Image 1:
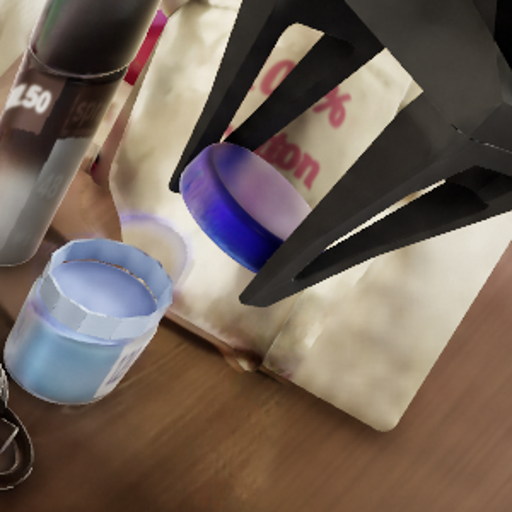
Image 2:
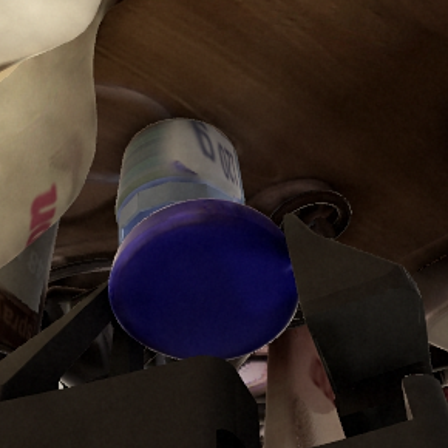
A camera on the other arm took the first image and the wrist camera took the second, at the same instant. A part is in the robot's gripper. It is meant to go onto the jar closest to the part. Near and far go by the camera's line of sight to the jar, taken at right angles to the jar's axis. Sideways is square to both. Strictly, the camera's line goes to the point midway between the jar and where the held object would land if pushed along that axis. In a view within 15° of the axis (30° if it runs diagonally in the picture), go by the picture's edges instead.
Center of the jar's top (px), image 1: (111, 277)
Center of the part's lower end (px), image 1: (235, 226)
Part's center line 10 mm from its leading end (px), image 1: (261, 203)
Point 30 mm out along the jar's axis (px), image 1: (150, 212)
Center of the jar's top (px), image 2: (181, 243)
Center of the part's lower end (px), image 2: (206, 274)
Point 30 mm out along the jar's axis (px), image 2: (181, 306)
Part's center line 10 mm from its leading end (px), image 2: (205, 294)
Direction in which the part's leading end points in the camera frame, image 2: [0.05, -0.57, 0.82]
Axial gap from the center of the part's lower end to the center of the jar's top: 35 mm
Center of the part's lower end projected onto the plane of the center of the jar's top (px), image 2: (202, 195)
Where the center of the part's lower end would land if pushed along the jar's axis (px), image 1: (181, 302)

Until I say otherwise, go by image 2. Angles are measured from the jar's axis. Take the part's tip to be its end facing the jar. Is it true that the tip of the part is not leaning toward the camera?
Yes

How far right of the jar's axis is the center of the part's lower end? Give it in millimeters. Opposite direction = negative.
9

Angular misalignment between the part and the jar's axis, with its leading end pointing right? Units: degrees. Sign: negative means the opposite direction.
3

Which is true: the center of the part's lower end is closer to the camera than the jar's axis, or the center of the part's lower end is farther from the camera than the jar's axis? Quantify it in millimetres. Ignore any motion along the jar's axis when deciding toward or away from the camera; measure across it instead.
29 mm closer

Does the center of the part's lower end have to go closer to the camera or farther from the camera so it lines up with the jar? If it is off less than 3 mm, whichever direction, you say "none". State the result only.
Farther
